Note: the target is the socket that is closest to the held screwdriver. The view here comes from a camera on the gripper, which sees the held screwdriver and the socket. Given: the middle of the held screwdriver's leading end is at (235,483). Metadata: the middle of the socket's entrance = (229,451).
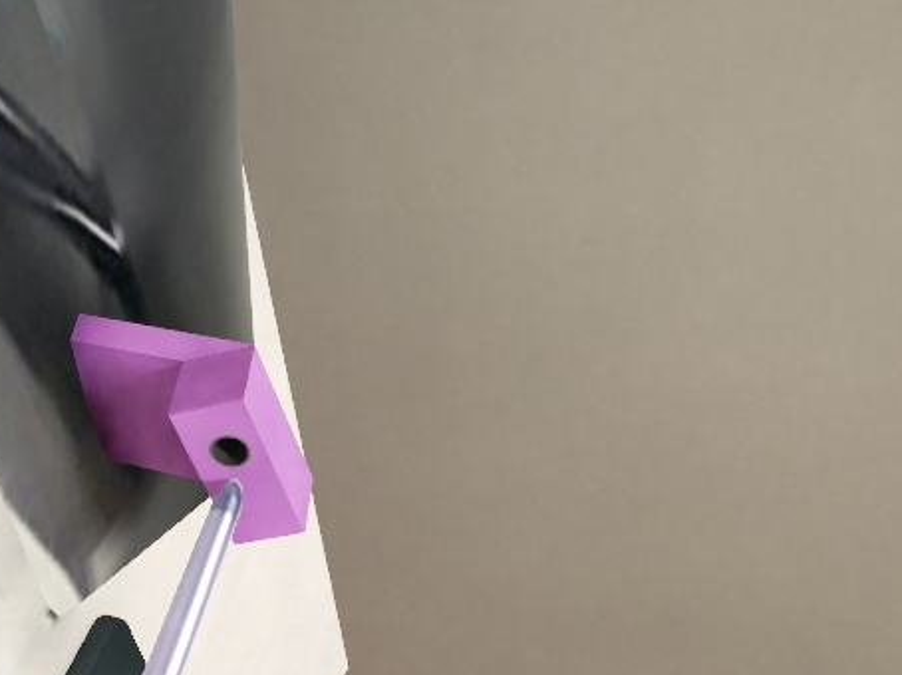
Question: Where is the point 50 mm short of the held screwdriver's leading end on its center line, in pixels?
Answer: (166,660)
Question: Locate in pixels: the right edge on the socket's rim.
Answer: (248,455)
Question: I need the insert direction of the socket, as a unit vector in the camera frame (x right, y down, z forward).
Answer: [0.11, -0.66, 0.74]
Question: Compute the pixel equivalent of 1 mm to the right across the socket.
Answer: 5.6
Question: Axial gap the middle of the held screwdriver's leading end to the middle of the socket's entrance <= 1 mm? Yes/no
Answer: Yes
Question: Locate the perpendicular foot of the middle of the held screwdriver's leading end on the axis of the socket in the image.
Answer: (229,454)
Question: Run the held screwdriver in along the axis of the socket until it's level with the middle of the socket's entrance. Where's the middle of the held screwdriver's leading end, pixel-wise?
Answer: (236,480)
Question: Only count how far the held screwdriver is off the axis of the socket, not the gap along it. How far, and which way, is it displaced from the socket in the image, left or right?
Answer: 2 mm right
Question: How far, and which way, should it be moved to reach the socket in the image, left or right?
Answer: 2 mm left
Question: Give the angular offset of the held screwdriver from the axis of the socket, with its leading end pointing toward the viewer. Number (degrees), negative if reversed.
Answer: -9
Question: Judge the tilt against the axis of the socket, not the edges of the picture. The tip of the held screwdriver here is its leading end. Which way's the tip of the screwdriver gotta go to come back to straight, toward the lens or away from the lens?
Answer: Toward
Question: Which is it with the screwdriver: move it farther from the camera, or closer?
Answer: Move it closer to the camera, 7 mm.
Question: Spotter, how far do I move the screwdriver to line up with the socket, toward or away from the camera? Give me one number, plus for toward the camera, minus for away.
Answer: +7 mm
